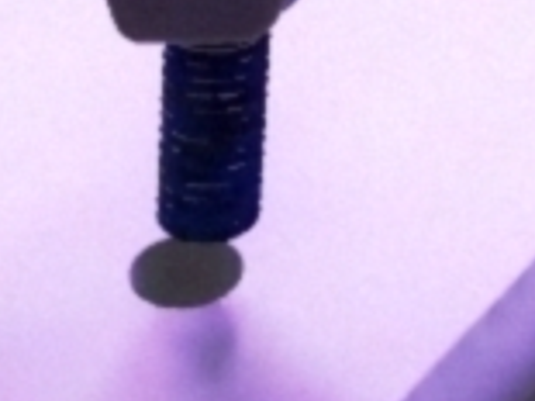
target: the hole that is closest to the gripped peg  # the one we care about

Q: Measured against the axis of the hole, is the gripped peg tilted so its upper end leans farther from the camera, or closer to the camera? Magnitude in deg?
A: 2° farther
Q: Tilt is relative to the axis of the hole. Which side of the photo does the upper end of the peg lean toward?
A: The right.
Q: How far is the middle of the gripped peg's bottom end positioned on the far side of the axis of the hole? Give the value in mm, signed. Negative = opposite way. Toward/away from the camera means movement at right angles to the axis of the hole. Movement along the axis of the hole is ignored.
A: -2.9
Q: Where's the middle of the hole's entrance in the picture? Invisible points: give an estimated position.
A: (186, 269)
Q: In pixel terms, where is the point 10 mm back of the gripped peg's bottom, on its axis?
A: (213, 103)
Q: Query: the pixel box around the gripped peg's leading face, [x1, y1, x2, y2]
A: [156, 187, 259, 247]
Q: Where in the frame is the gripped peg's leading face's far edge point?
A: (206, 187)
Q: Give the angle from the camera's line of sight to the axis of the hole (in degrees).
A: 52
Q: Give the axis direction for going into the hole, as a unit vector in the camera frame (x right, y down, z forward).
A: [-0.01, 0.92, 0.39]
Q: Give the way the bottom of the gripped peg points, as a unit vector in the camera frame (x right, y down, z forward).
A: [-0.09, 0.93, 0.34]
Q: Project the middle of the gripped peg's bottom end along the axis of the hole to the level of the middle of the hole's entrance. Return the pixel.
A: (212, 291)
